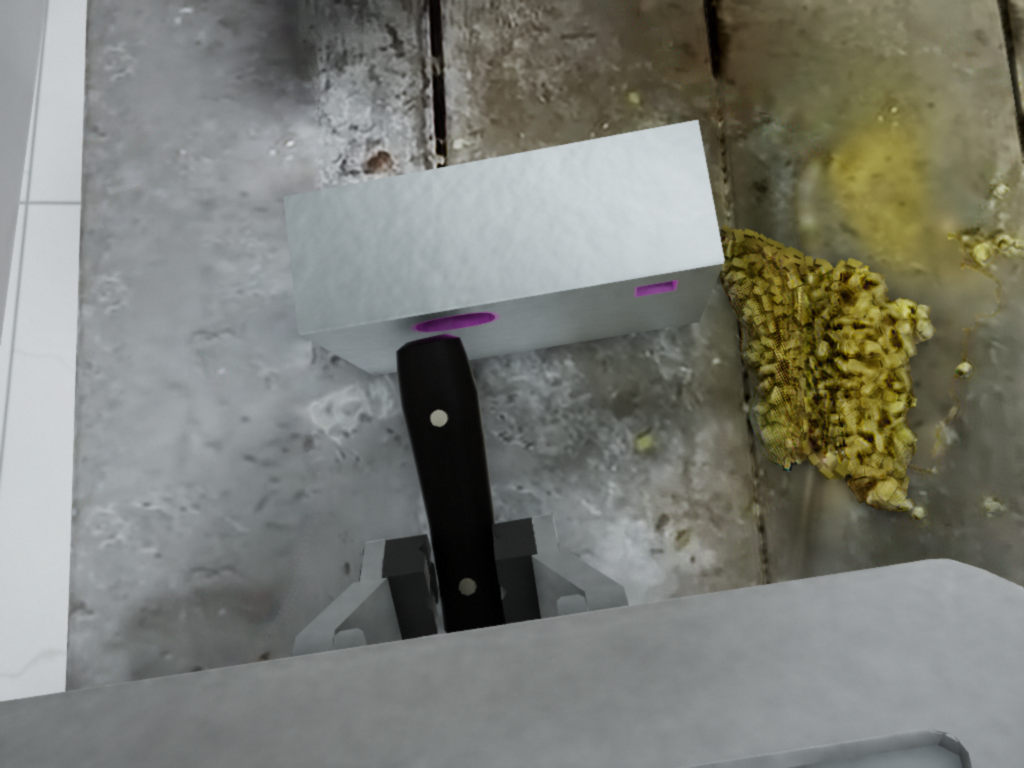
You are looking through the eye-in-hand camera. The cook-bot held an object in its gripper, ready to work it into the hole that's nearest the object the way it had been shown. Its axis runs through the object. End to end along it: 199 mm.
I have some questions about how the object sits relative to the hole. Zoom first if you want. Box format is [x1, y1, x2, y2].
[250, 250, 560, 560]
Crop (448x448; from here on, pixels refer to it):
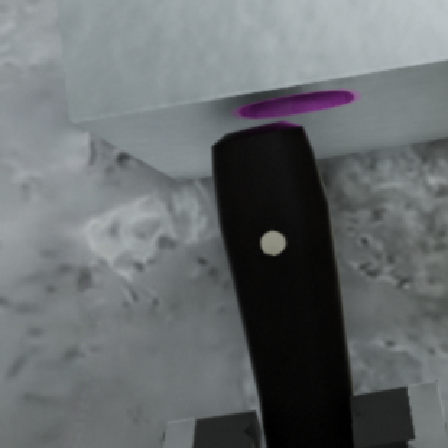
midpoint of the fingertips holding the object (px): (309, 430)
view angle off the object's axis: 87°

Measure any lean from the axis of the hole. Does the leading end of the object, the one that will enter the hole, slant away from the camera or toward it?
toward

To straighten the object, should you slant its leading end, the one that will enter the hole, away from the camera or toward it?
away
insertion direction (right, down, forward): [-0.14, -0.98, 0.16]
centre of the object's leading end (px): (260, 124)
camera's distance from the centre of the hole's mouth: 21.3 cm
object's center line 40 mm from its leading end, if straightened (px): (291, 366)
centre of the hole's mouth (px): (296, 104)
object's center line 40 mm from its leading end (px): (296, 363)
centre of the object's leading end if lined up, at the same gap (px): (298, 119)
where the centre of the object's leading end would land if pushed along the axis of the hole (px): (258, 110)

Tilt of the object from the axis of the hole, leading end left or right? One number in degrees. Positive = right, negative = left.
-1
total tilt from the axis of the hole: 10°
